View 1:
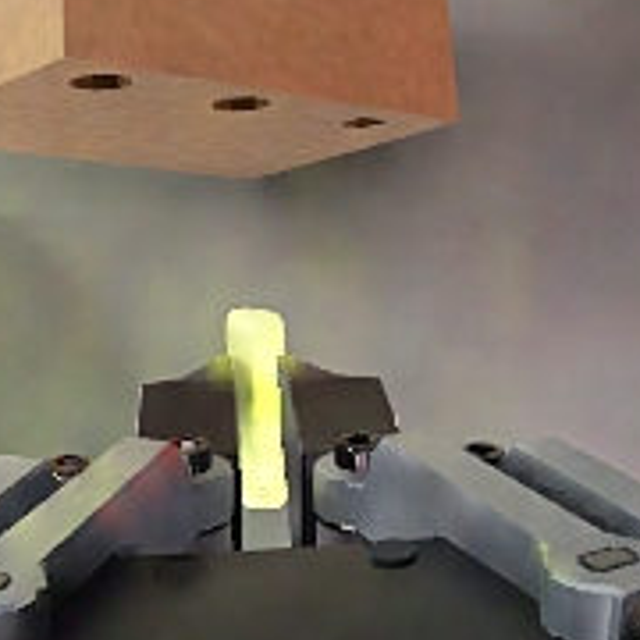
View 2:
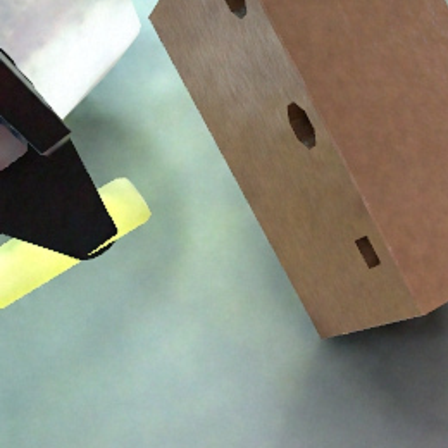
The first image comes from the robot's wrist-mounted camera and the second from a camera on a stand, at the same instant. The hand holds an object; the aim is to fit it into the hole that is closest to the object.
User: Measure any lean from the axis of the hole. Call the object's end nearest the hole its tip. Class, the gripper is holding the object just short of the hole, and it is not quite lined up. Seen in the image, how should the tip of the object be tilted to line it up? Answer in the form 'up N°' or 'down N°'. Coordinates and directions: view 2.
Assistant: down 8°
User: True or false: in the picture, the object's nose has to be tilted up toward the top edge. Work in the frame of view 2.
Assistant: False
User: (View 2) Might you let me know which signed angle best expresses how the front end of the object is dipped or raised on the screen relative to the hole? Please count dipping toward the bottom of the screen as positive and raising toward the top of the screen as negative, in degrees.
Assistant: -8°
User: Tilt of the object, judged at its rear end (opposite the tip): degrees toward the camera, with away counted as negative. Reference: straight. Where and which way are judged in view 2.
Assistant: -9°
